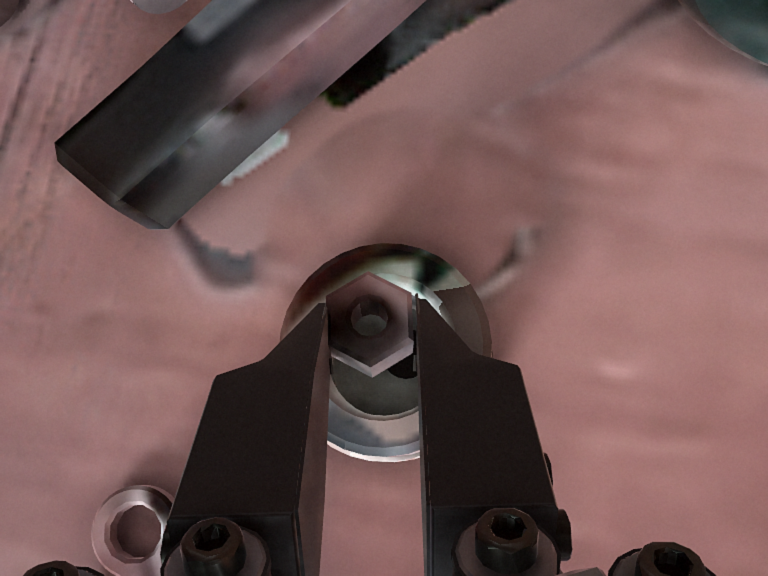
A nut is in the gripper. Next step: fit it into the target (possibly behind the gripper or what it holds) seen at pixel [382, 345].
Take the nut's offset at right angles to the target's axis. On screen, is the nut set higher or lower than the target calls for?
higher
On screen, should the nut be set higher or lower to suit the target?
lower
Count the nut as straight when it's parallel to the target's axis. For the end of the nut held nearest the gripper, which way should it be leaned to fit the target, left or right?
left
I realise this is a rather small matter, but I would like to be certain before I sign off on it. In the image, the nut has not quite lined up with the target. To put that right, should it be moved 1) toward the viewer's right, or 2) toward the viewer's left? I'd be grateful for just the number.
1
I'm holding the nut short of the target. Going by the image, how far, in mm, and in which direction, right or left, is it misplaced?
1.5 mm, left
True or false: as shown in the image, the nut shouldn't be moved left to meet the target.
True
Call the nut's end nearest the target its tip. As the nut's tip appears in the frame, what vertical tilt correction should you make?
Tip tilted up
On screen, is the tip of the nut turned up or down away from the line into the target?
down
